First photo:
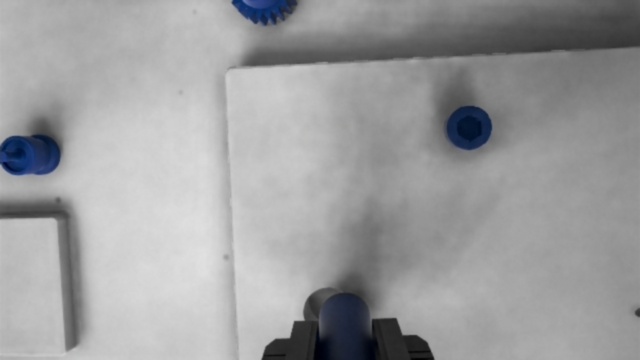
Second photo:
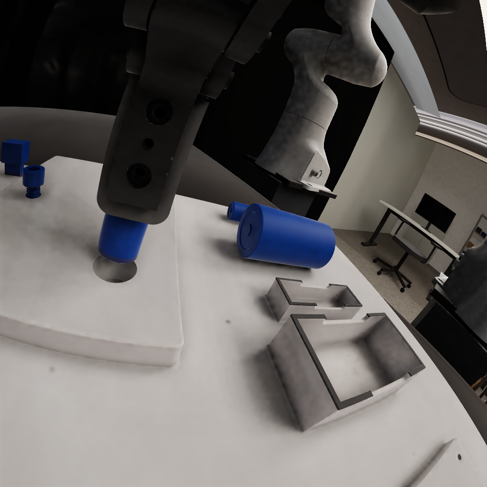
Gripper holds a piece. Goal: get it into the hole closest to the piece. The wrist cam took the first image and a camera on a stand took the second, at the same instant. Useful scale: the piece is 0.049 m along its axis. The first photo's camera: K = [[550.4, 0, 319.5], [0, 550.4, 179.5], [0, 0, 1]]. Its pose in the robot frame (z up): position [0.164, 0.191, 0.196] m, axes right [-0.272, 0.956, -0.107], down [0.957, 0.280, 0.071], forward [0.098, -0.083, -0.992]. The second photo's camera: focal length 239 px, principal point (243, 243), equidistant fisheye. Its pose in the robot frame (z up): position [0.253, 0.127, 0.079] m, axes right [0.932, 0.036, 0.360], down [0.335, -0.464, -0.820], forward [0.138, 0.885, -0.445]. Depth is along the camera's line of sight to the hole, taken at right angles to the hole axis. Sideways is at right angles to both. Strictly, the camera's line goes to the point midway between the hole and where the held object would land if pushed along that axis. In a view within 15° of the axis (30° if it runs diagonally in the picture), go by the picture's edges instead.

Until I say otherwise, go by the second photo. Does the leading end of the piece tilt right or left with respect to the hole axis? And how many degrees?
Left, 8°

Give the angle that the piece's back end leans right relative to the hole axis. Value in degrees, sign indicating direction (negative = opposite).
8

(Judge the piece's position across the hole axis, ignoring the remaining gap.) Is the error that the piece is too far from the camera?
Yes

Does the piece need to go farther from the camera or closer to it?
Closer to the camera, by 5.3 mm.

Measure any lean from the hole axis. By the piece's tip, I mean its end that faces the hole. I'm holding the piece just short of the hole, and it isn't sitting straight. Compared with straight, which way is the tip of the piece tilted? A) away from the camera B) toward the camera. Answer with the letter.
B

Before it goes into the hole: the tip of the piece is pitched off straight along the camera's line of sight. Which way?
Toward the lens
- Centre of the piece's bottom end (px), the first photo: (344, 315)
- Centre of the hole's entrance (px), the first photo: (329, 312)
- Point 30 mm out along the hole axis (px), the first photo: (319, 347)
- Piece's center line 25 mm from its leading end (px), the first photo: (346, 356)
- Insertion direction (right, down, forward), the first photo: [0.11, -0.07, 0.99]
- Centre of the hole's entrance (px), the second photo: (114, 266)
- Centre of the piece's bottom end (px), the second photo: (117, 250)
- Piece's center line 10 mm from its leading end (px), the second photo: (123, 228)
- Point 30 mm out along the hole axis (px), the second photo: (124, 189)
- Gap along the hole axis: 3.3 mm
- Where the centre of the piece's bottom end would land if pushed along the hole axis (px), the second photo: (116, 257)
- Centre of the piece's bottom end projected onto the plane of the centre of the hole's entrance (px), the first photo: (345, 312)
